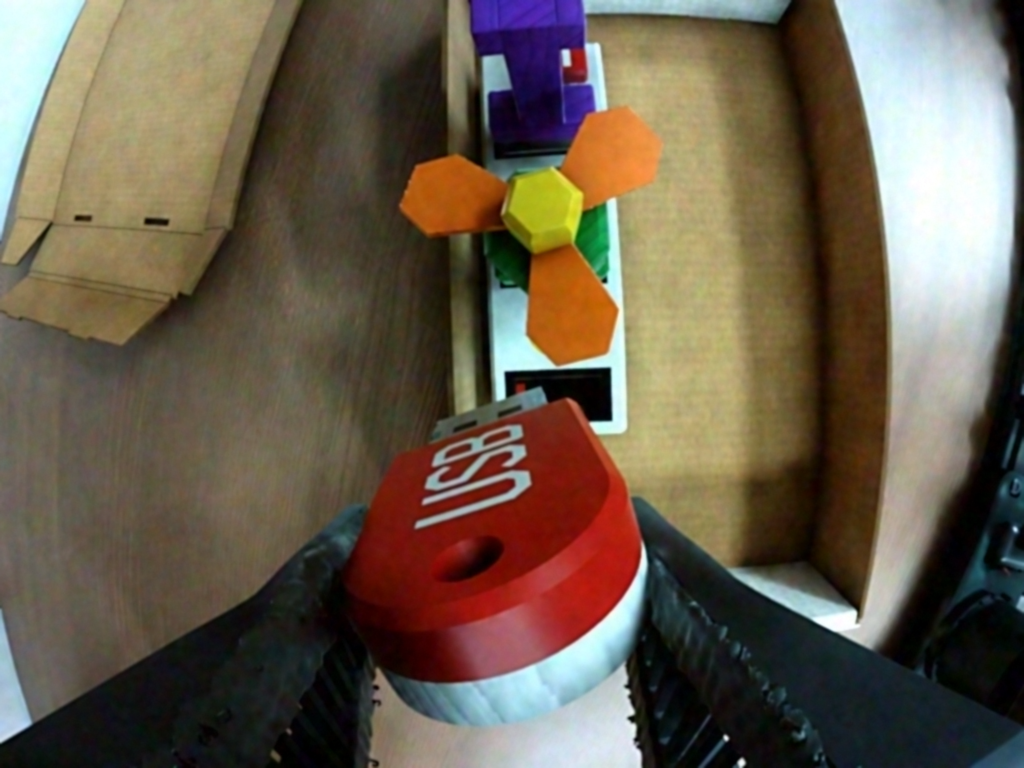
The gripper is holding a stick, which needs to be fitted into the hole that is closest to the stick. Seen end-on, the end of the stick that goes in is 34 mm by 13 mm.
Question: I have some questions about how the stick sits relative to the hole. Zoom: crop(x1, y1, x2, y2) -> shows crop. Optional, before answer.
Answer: crop(140, 188, 720, 768)
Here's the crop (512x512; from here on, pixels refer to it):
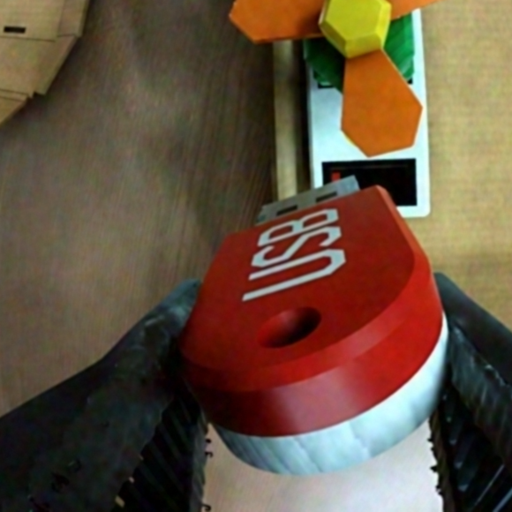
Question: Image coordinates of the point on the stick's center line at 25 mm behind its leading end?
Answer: (313, 229)
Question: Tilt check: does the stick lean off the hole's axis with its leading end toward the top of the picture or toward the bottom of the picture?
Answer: up
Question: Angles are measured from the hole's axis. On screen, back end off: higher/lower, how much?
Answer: Lower, 7.5°
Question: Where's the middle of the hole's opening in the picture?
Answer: (369, 183)
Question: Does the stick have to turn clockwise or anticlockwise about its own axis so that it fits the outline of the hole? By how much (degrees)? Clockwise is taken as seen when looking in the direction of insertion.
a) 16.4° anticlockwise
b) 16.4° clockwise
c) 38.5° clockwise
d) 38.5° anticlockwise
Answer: b
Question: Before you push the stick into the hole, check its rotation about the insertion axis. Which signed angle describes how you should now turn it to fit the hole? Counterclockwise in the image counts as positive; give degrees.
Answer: -16.4°
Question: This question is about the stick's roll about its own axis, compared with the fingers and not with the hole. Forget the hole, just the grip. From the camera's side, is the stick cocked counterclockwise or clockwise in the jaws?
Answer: counterclockwise
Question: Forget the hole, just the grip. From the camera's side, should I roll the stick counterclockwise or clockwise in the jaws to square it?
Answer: clockwise
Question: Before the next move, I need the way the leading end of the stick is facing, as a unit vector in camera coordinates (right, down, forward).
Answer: [-0.03, -0.21, 0.98]
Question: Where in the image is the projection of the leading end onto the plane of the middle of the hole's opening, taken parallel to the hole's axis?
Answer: (329, 190)
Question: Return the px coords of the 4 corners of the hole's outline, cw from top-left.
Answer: (325, 165), (412, 162), (413, 202), (327, 204)
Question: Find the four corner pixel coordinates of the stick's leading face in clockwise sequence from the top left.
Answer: (262, 205), (353, 174), (364, 206), (275, 237)
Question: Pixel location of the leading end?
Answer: (313, 206)
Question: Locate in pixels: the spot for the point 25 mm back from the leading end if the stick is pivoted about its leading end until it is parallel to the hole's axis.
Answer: (301, 219)
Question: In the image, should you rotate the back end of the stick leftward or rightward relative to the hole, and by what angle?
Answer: Leftward, 8.4°
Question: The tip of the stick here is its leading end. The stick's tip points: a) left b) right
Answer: a
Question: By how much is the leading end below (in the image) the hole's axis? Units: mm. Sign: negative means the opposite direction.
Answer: 3.2
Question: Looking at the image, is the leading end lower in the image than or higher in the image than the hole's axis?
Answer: lower
